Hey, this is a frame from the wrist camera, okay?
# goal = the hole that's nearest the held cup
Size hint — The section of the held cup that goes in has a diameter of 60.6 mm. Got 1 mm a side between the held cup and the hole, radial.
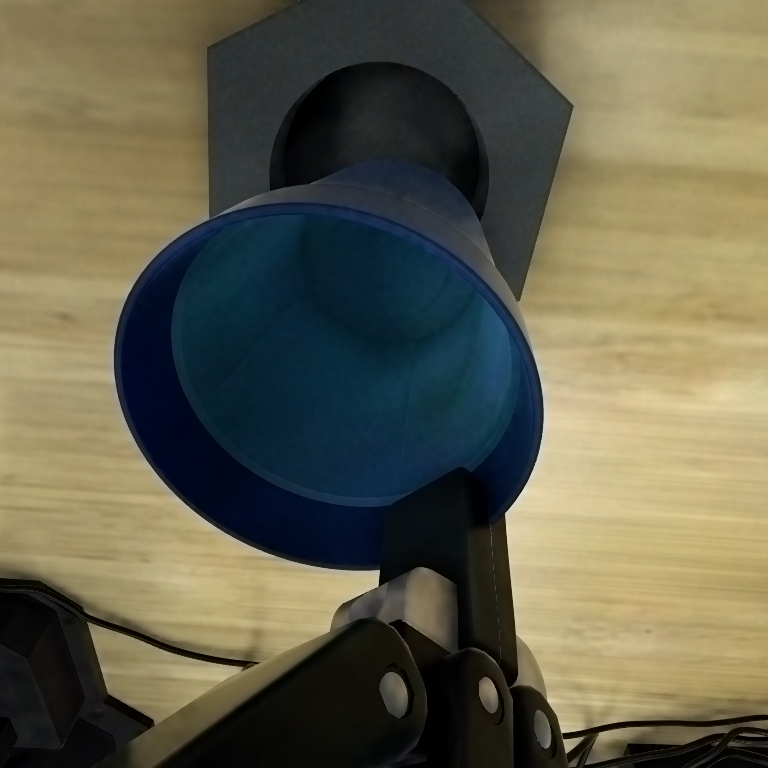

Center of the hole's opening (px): [378, 186]
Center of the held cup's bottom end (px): [389, 258]
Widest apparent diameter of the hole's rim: 229 px
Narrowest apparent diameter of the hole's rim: 219 px
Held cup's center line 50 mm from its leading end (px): [355, 336]
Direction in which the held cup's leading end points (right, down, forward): [0.16, -0.53, 0.83]
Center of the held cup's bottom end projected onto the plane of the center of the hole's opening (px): [390, 251]

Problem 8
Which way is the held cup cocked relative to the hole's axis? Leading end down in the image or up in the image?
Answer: Up

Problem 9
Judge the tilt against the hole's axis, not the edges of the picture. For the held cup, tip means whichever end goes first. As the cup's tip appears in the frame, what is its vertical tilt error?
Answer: Tip tilted up

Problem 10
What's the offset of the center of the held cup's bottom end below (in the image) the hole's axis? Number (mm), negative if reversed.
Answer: 19

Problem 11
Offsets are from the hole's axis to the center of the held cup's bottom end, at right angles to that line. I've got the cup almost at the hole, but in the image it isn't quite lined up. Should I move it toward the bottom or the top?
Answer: top

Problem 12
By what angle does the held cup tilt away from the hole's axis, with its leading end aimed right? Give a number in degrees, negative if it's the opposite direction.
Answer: 8

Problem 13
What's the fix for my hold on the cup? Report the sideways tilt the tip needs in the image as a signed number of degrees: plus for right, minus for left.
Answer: -8°

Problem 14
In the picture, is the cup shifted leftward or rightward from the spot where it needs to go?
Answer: It's shifted rightward.
